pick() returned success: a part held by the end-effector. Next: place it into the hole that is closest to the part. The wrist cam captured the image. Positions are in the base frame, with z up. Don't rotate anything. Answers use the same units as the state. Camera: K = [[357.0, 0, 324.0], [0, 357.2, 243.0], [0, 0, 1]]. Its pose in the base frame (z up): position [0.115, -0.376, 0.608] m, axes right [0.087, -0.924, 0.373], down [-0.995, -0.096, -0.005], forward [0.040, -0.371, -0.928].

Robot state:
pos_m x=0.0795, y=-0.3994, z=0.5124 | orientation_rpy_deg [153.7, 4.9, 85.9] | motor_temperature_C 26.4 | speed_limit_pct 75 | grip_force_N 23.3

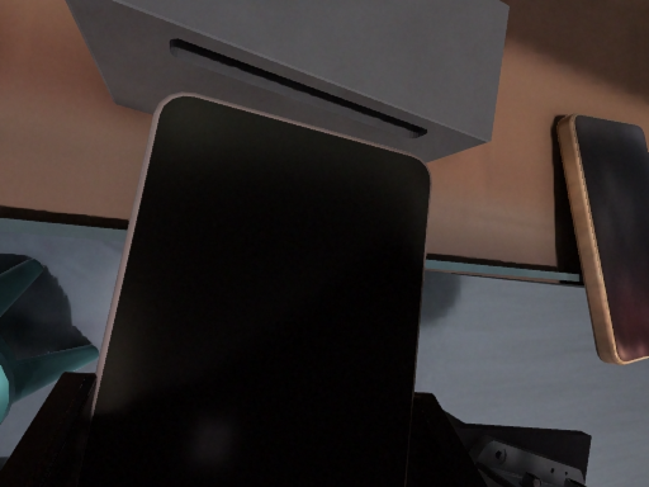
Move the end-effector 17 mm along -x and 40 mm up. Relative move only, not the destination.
x=-0.0170, y=0.0000, z=0.0400

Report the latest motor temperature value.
26.4 C

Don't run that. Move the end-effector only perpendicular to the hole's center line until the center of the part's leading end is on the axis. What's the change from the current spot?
x=0.0000, y=-0.0005, z=-0.0042
